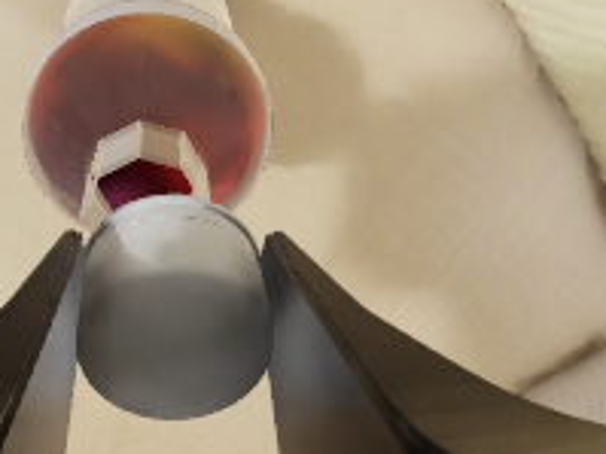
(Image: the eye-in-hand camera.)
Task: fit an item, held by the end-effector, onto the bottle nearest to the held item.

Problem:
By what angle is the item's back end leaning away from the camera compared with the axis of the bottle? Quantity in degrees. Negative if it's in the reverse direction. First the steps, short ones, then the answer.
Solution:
If it were straight, the item would be seen about 28° from end-on
It's seen about 32° from end-on
Its back end leans 32 - 28 = 4° away from the camera, so its leading end points towards the camera
Answer: 4

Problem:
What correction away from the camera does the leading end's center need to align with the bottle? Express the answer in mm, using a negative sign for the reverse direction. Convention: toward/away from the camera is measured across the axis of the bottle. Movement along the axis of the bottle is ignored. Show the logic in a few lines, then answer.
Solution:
Leading end at (171, 273), bottle at (144, 211)
Gap along the axis ≈ 21.9 mm
Pushed straight on, it lands at (169, 222)
Its miss has a component of 11.5 px away from the camera
Scale that way ≈ 4.55 px/mm
Offset = 11.5 / 4.55 = 2.5 mm
Answer: -2.5

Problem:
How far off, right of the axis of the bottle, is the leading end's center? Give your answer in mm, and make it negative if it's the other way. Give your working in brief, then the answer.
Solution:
Leading end at (171, 273), bottle at (144, 211)
Gap along the axis ≈ 21.9 mm
Pushed straight on, it lands at (169, 222)
Its miss has a component of 25.1 px right
Scale that way ≈ 5.06 px/mm
Offset = 25.1 / 5.06 = 5.0 mm
Answer: 5.0

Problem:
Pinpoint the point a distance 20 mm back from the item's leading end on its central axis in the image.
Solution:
(173, 339)

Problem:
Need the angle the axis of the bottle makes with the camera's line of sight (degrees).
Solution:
24°

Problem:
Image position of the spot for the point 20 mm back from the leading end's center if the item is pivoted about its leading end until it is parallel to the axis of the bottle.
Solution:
(172, 331)

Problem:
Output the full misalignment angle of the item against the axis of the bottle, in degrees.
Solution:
4°
